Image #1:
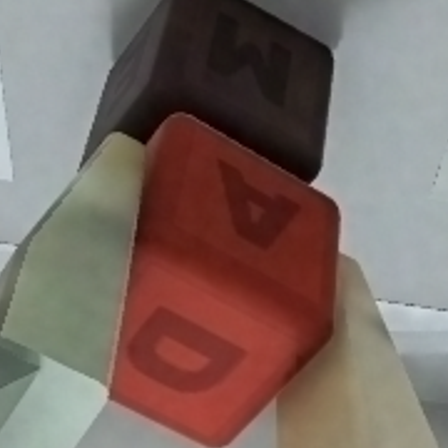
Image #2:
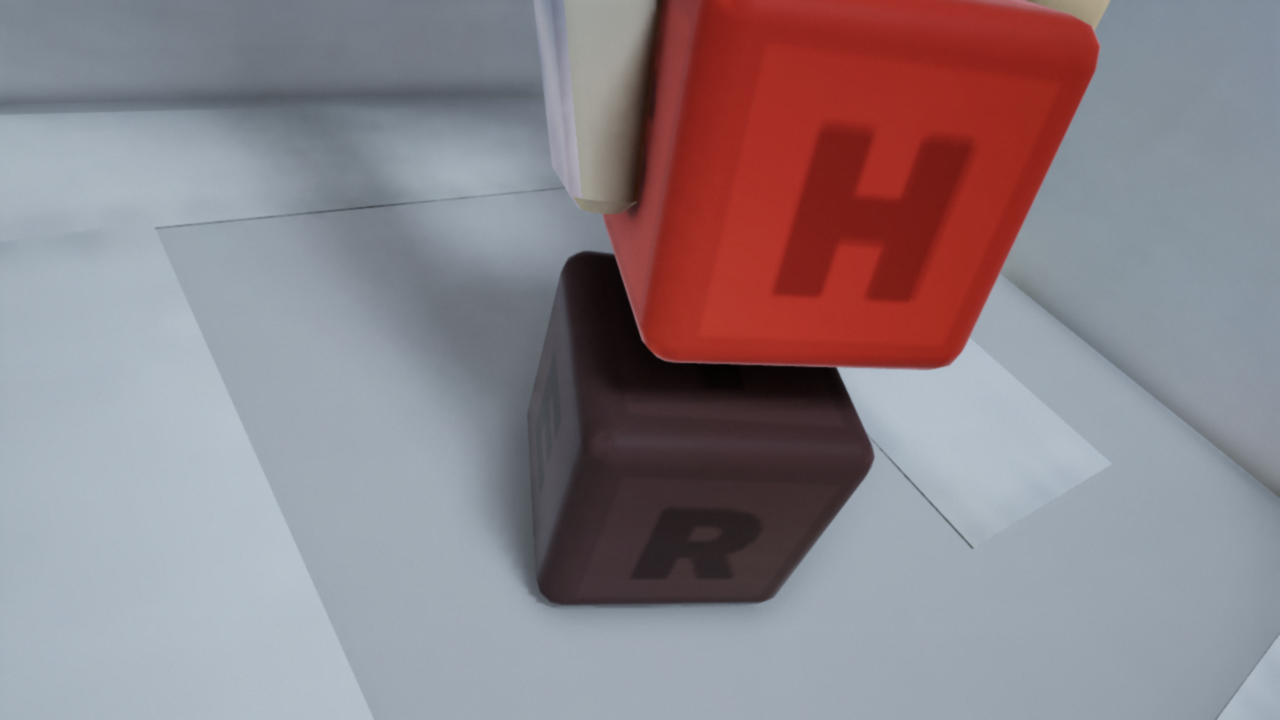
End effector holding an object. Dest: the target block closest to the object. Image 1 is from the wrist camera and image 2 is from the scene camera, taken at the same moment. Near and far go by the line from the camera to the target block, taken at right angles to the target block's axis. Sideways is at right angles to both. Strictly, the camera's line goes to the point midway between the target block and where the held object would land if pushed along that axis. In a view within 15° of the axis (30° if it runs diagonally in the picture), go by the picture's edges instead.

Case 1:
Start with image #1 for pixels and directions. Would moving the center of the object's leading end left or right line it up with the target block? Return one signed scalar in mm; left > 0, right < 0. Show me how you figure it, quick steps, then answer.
Leading end at (210, 215), target block at (193, 186)
Gap along the axis ≈ 6.3 mm
Pushed straight on, it lands at (215, 189)
Its miss has a component of 22.3 px right
Scale that way ≈ 5.7 px/mm
Offset = 22.3 / 5.7 = 3.9 mm
Answer: +3.9
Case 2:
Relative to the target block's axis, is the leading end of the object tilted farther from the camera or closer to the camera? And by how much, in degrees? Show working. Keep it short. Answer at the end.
If it were straight, the object would be seen about 49° from end-on
It's seen about 38° from end-on
Its rear end leans 49 - 38 = 11° closer to the camera, so its leading end points farther from the camera
Answer: Farther, 11°
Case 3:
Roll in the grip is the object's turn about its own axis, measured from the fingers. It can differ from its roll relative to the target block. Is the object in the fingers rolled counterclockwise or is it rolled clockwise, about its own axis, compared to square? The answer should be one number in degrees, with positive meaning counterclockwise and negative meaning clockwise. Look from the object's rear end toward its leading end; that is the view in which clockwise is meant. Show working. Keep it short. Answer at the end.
Across its leading end, its midline runs from (127, 169) to (289, 260)
Square in the fingers, that would run from (126, 170) to (290, 259)
So it's rolled about 1° clockwise
Answer: -1
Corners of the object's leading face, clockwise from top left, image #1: (177, 102), (343, 200), (239, 316), (81, 231)
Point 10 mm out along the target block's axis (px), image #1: (184, 228)
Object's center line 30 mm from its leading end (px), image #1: (186, 335)
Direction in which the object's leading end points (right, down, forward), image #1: [0.05, -0.58, 0.82]
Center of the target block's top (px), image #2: (716, 340)
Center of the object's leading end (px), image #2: (758, 293)
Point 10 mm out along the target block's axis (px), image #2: (745, 274)
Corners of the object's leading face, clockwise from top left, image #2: (600, 223), (833, 240), (955, 380), (646, 371)
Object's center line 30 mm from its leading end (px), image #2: (835, 16)
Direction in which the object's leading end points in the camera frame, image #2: [-0.15, 0.82, 0.55]
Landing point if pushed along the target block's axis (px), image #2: (739, 332)
